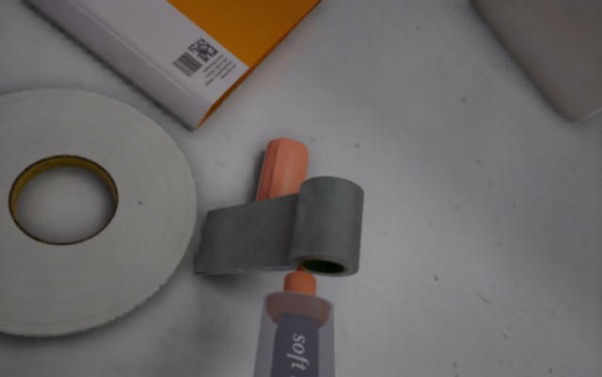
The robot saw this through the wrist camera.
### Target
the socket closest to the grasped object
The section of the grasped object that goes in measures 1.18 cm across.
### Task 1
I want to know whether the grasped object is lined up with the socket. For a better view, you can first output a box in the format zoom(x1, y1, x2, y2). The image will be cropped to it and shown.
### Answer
zoom(220, 237, 360, 377)
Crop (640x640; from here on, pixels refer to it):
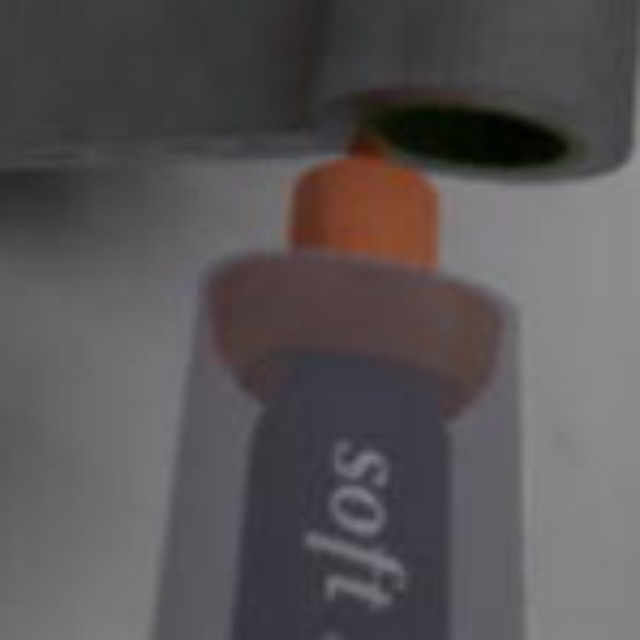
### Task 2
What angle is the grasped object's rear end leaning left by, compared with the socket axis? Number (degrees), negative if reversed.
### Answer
-4
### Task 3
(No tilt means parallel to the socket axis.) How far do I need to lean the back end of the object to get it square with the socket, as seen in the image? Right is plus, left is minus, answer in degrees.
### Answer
-4°
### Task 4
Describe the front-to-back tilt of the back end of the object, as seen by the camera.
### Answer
Leaning toward the camera
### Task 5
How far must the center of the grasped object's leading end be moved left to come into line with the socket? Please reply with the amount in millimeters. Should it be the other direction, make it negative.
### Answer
-8.3
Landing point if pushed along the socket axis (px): (370, 127)
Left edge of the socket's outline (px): (372, 125)
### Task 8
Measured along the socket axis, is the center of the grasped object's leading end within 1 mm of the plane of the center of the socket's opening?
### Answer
Yes
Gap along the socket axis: 0.7 mm
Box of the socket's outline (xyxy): [374, 107, 568, 167]
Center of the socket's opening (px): (470, 138)
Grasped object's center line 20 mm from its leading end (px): (357, 349)
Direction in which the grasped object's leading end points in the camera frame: [0.04, -0.65, 0.76]
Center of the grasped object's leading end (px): (369, 135)
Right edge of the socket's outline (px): (569, 151)
